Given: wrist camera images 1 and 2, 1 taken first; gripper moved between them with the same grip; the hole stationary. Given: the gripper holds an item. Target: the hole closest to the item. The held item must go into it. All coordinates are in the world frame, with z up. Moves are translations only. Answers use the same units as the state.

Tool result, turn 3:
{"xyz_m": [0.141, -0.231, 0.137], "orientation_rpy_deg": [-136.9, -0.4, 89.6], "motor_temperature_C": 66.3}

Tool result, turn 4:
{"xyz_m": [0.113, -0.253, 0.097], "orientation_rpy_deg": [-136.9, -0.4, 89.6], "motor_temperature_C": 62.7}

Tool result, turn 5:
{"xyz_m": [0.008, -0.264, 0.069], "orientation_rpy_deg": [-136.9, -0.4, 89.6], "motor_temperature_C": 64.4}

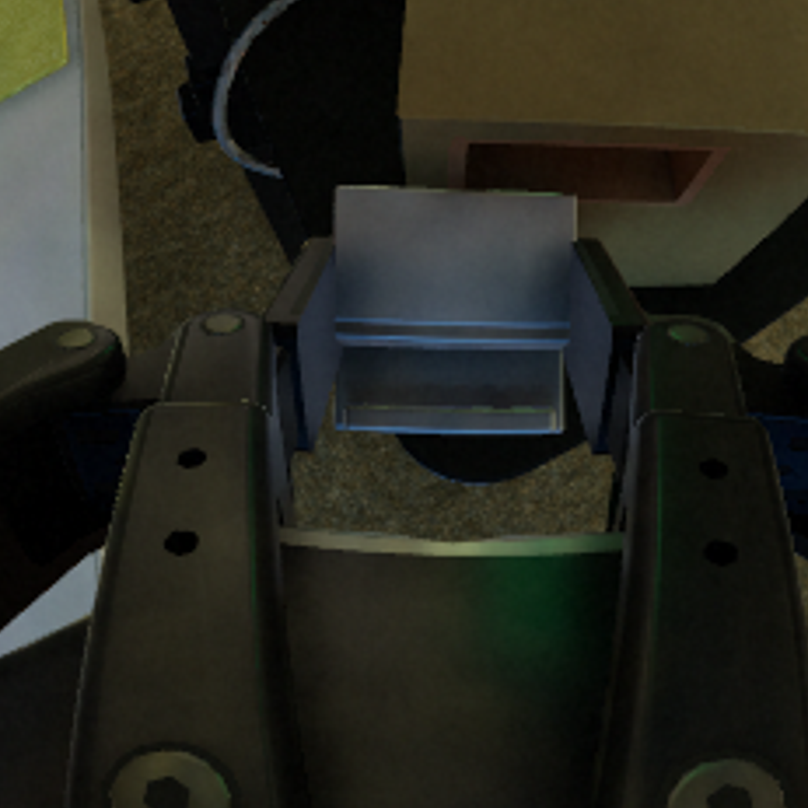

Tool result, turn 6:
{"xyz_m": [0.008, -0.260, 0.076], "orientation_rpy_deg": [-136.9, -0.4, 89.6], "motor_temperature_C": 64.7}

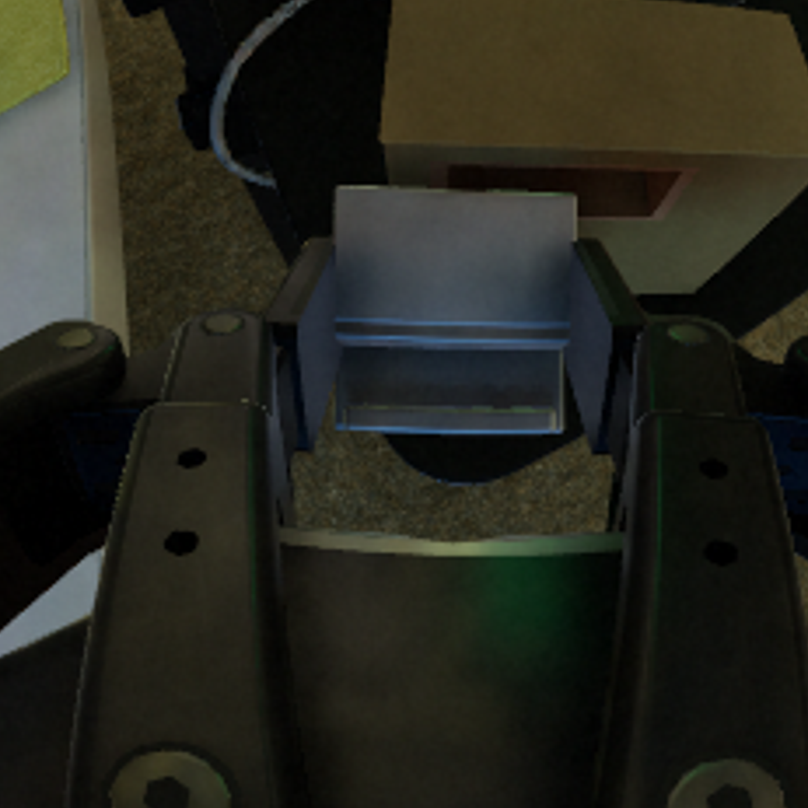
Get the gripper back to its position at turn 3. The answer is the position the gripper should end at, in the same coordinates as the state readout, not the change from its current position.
[0.141, -0.231, 0.137]

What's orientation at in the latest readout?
[-136.9, -0.4, 89.6]

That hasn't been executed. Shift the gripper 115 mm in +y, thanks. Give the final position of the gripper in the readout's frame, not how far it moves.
[0.008, -0.145, 0.076]
